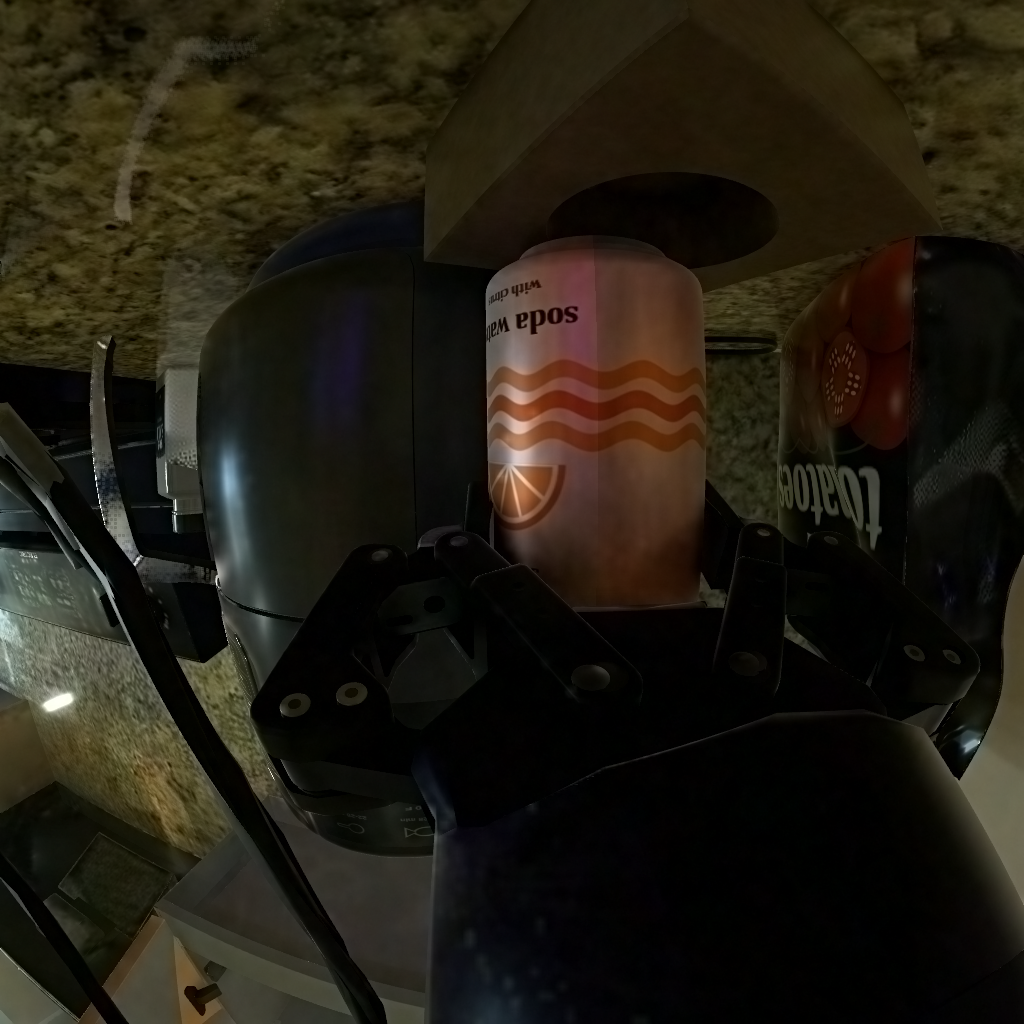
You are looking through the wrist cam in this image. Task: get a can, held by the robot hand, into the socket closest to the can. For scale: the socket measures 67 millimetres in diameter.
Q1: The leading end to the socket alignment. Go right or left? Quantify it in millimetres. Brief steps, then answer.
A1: Leading end at [592, 261], socket at [663, 231]
Gap along the axis ≈ 3.1 mm
Pushed straight in, it lands at [592, 252]
Its miss has a component of 73.1 px left
Scale that way ≈ 3.34 px/mm
Offset = 73.1 / 3.34 = 21.9 mm
Final answer: Right, 21.9 mm
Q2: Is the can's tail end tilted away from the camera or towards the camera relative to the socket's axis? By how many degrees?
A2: Away, 3°
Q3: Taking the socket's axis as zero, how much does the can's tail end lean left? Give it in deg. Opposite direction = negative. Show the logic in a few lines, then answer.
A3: Leading end at [592, 261]
50 mm back along its center line: [596, 418]
If it were straight, that would be at [600, 418]
The difference has a component of 4.6 px left
At about 3.3 px/mm, that's 4.6 / 3.3 = 1.4 mm
Its tail end leans asin(1.4 / 50) = 2° that way, so its leading end points right
Final answer: 2
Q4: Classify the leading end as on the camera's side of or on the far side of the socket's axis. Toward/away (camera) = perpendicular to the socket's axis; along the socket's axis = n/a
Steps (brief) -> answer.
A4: Leading end at [592, 261], socket at [663, 231]
Gap along the axis ≈ 3.1 mm
Pushed straight in, it lands at [592, 252]
Its miss has a component of 17.9 px away from the camera
Scale that way ≈ 1.31 px/mm
Offset = 17.9 / 1.31 = 13.7 mm
Final answer: Far side
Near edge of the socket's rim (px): [667, 171]
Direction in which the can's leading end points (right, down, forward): [-0.01, -0.99, -0.15]
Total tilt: 3°
